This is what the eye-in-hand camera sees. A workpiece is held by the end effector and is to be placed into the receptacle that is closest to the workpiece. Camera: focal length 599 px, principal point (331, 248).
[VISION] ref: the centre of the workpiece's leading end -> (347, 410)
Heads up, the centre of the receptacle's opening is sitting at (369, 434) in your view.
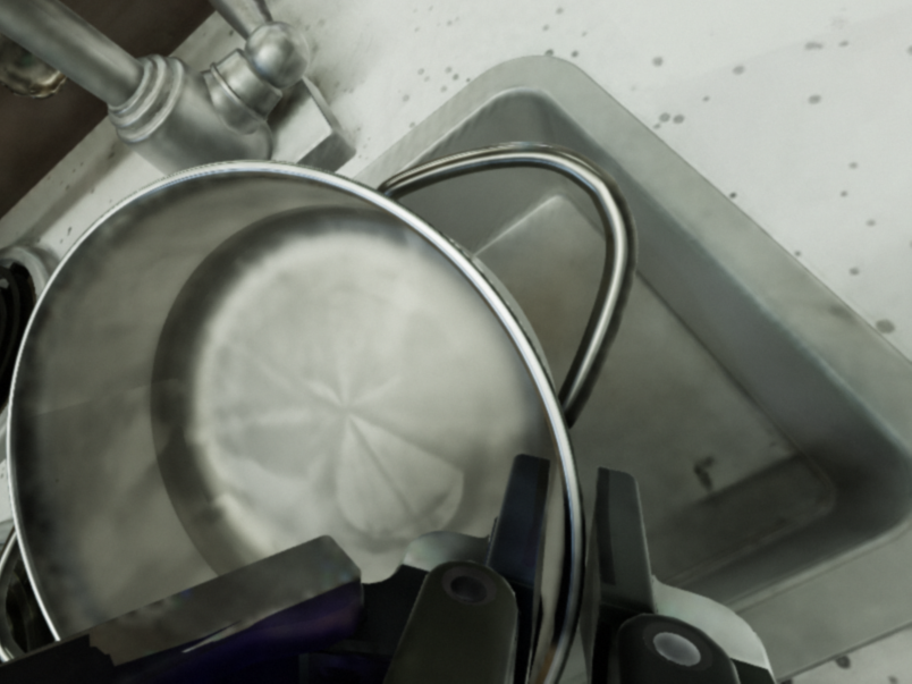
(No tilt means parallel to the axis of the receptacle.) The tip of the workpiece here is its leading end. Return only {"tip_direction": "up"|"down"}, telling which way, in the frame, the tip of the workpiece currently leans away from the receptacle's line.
{"tip_direction": "up"}
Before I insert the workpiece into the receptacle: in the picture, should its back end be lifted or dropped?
Lifted
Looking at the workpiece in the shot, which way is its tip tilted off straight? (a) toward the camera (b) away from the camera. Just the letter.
b
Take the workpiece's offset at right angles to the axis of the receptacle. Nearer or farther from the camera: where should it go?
farther
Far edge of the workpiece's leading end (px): (199, 383)
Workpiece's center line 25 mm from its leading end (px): (310, 434)
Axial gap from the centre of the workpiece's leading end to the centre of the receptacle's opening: 26.2 mm
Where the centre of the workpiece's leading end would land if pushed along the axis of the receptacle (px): (388, 422)
